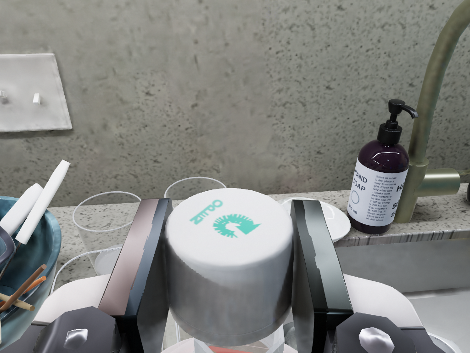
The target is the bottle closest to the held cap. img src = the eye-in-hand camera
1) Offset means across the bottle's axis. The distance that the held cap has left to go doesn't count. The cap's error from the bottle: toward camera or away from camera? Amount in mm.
Toward camera, 2 mm.
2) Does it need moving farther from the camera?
Yes.
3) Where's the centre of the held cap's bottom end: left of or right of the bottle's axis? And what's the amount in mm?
3 mm left
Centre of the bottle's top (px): [239, 324]
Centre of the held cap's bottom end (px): [230, 291]
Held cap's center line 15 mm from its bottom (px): [229, 247]
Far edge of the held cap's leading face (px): [231, 248]
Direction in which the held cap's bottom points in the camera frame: [0.00, 0.86, 0.52]
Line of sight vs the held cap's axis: 42°
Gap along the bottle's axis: 16 mm
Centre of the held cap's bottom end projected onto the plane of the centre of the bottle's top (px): [230, 330]
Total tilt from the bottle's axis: 1°
